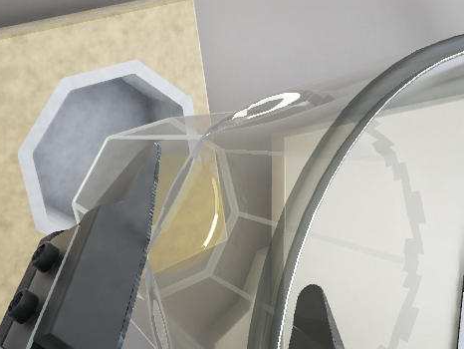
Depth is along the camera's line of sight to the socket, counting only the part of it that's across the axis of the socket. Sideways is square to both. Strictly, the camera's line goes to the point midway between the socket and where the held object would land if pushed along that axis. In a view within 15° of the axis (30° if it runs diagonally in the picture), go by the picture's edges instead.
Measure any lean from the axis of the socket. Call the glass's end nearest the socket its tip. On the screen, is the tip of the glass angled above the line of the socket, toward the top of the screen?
No
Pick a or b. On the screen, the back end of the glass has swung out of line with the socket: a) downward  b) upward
b
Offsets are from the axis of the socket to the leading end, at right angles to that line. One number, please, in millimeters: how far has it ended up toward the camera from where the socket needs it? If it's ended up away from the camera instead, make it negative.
-10.6 mm
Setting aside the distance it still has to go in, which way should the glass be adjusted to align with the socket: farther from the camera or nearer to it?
Nearer
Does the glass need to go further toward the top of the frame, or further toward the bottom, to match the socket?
Further toward the top
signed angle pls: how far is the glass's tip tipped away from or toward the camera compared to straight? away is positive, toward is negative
+9°
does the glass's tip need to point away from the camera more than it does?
no
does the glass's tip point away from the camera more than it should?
yes
